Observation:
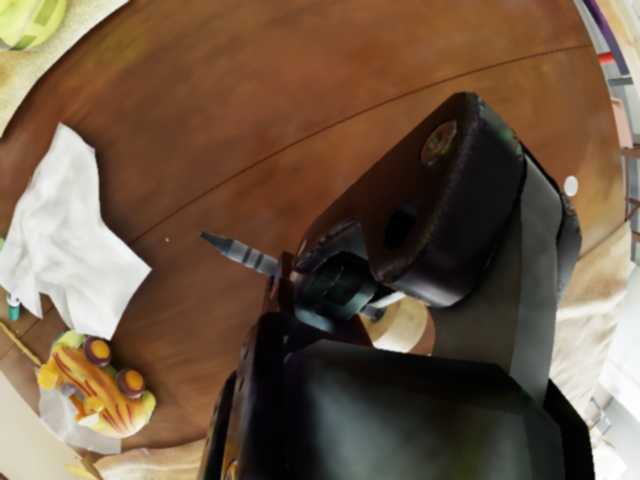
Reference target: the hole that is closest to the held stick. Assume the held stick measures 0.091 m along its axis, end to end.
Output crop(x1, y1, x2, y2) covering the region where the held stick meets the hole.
crop(330, 240, 430, 340)
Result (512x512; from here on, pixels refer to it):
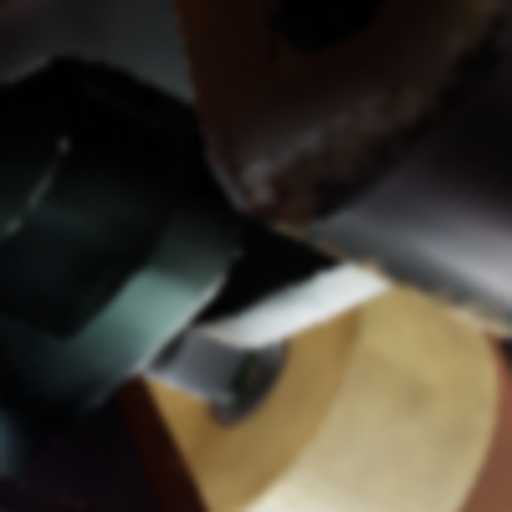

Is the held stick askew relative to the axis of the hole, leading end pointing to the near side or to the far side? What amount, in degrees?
far side, 1°

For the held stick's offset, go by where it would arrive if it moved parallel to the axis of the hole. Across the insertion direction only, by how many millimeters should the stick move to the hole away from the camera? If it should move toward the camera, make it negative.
+2.9 mm

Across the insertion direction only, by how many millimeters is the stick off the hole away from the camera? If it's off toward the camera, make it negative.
-2.9 mm
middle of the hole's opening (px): [247, 374]
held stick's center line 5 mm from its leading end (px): [196, 353]
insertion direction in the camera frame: [0.83, 0.52, 0.21]
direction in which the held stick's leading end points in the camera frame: [0.87, 0.43, 0.24]
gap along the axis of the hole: 3.0 mm
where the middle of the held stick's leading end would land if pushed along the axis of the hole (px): [259, 382]
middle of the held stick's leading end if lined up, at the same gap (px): [225, 361]
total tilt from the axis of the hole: 6°
